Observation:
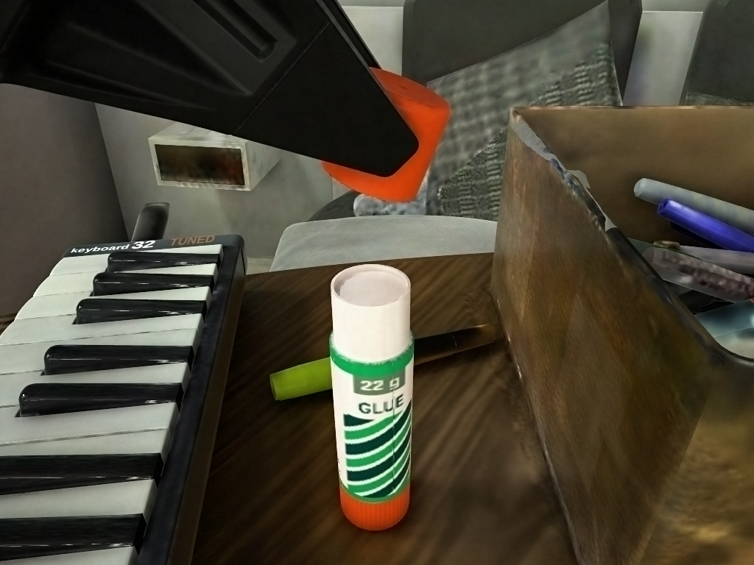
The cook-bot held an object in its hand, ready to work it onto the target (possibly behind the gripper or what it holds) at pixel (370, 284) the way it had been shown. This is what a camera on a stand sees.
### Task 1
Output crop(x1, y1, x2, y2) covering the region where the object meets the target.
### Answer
crop(200, 20, 570, 390)
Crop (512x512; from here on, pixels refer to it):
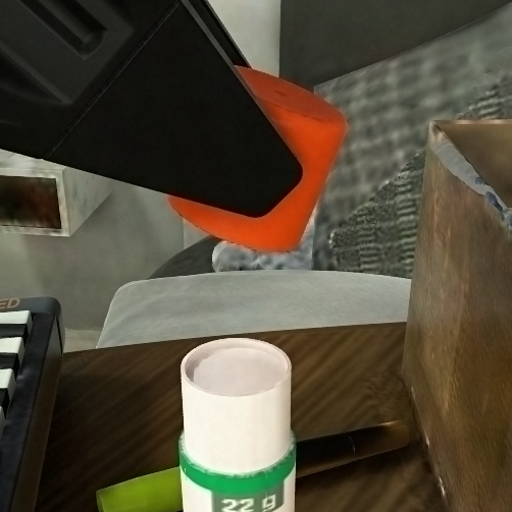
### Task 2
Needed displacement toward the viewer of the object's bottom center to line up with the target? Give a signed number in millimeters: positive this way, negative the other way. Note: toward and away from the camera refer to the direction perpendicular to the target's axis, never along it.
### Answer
-1.9
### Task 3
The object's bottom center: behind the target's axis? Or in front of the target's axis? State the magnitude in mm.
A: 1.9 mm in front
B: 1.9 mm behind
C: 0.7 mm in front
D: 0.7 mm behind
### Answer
A
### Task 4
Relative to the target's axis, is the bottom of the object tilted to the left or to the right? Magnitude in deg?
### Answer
20.9° left
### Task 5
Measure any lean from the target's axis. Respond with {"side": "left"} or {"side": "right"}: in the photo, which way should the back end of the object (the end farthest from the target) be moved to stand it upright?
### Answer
{"side": "left"}
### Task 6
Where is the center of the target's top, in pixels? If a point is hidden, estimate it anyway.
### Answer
(235, 365)
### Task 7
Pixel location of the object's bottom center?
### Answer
(233, 216)
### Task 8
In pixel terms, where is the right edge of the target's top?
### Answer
(291, 364)
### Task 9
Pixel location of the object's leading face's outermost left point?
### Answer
(165, 193)
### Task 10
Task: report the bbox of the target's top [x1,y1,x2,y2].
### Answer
[180, 337, 291, 396]
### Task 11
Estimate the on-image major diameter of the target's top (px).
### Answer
111
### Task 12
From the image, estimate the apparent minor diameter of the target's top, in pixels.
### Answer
59
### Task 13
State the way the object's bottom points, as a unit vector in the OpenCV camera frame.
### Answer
[-0.35, 0.80, 0.49]
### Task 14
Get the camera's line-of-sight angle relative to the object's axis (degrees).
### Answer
69.9
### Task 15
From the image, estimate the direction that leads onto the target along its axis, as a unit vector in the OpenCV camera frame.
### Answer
[0.01, 0.85, 0.53]
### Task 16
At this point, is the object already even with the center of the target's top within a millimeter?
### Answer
No
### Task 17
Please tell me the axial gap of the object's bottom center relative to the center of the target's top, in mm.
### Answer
33.4
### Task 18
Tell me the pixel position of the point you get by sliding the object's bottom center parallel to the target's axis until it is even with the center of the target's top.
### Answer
(237, 370)
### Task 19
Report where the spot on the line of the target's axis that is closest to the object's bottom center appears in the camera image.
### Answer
(232, 212)
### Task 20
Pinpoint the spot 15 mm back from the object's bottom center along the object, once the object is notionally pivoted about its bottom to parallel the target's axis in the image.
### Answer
(232, 133)
